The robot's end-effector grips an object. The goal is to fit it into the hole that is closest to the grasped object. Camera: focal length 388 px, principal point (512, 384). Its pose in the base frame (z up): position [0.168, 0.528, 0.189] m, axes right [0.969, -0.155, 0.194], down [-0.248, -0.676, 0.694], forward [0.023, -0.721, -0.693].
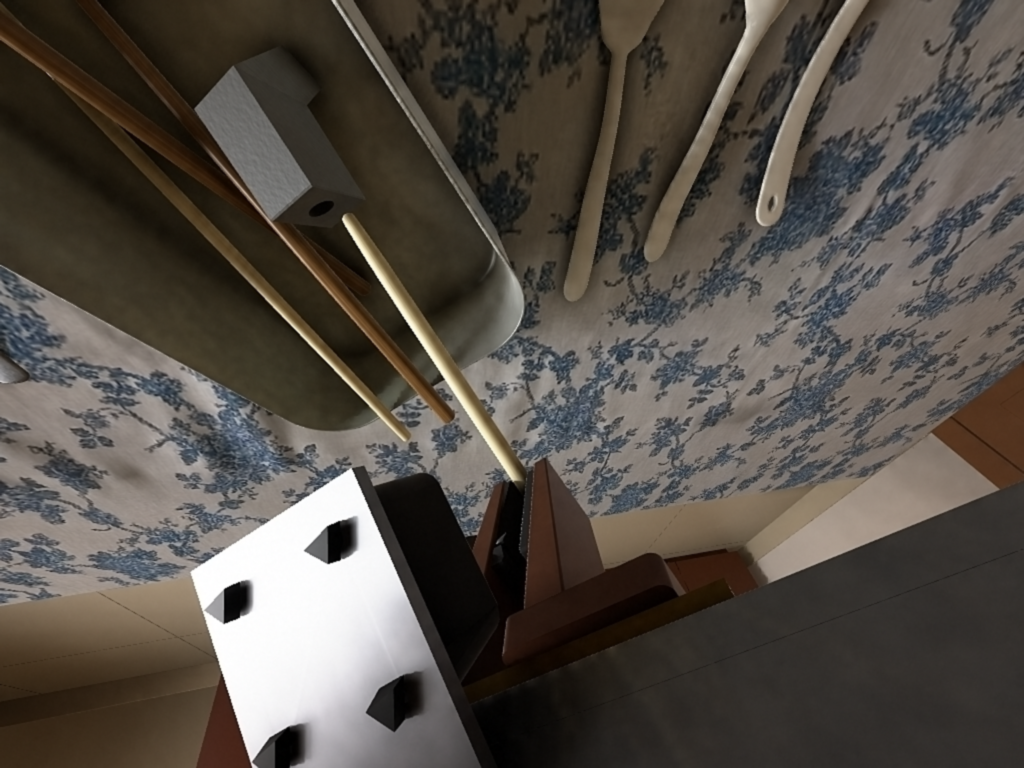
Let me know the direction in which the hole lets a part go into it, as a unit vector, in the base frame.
[-0.30, 0.78, -0.55]
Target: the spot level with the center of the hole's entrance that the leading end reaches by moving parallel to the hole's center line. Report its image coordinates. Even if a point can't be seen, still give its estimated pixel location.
(337, 200)
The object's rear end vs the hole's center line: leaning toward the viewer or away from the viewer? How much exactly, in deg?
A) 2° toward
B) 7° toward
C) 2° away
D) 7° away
B
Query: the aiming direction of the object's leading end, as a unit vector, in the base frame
[-0.32, 0.70, -0.64]
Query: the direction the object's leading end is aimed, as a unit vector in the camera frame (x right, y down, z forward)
[-0.55, -0.83, -0.07]
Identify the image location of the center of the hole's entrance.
(321, 208)
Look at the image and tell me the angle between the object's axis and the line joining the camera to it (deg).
64°
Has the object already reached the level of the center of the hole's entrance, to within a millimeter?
no
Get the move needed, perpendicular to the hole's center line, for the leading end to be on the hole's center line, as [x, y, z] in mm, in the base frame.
[-4.8, -0.6, 1.7]
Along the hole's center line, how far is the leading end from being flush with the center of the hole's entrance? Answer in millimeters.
4.9 mm
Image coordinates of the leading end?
(346, 215)
